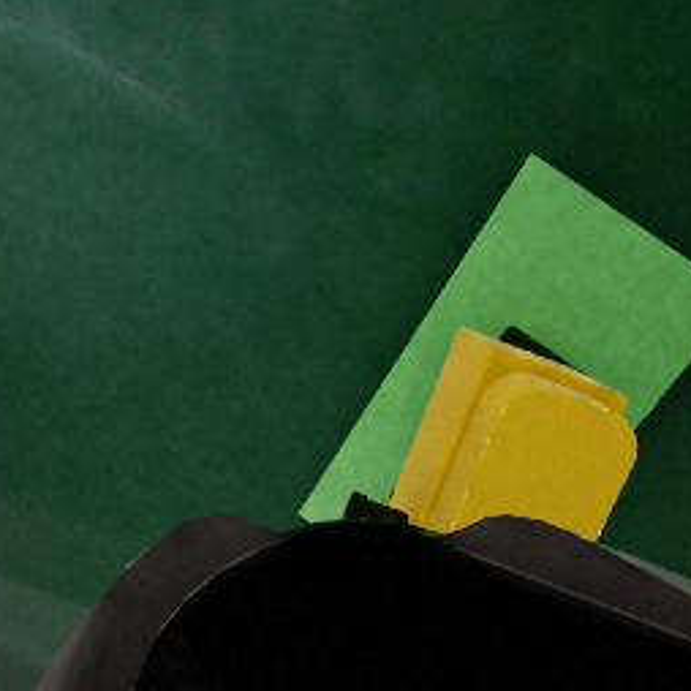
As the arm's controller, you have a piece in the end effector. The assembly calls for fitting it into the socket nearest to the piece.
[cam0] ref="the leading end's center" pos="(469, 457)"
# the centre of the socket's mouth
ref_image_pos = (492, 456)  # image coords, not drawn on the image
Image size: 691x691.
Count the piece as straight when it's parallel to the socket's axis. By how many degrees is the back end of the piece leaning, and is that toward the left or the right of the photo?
14°, toward the right.
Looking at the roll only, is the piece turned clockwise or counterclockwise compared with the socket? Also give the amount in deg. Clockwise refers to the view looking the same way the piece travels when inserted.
counterclockwise, 12 deg
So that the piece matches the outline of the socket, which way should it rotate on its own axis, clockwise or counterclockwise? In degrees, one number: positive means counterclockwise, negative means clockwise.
-12
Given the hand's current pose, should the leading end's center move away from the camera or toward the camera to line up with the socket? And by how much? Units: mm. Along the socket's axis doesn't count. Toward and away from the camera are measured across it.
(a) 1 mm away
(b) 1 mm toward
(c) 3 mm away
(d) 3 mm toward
c
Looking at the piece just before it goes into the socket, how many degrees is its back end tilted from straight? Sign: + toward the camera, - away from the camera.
+3°
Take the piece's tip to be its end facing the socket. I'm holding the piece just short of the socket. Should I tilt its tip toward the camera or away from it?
Toward the camera.
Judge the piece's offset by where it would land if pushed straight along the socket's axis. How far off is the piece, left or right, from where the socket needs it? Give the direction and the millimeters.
6 mm left
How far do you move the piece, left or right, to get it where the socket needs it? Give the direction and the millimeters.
6 mm right
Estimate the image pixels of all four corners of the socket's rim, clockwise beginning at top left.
(510, 322), (620, 397), (476, 575), (379, 509)
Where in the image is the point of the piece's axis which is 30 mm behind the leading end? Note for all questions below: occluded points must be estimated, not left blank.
(492, 498)
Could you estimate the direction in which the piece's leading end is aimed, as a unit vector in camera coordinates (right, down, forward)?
[-0.06, -0.26, 0.96]
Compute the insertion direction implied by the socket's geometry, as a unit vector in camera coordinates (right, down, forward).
[0.18, -0.27, 0.95]
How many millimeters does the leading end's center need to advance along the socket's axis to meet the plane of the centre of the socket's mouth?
Unclear at this size: probably 3 to 22 mm. A closer look would settle it.
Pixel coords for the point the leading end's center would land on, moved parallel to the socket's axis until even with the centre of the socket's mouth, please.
(472, 443)
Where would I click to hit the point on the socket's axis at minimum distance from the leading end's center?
(490, 472)
